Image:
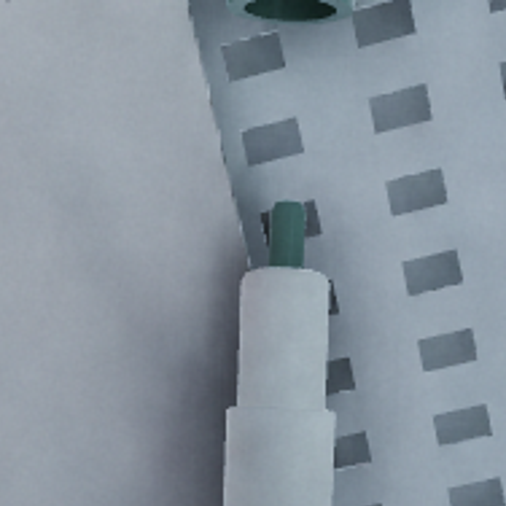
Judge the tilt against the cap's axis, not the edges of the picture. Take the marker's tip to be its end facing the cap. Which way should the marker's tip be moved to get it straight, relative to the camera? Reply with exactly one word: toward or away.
toward
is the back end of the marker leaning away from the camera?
no
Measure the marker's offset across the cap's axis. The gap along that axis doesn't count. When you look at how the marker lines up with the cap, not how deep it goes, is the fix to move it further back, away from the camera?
Yes
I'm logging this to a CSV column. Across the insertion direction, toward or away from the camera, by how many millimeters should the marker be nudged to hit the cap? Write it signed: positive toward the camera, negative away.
-3.0
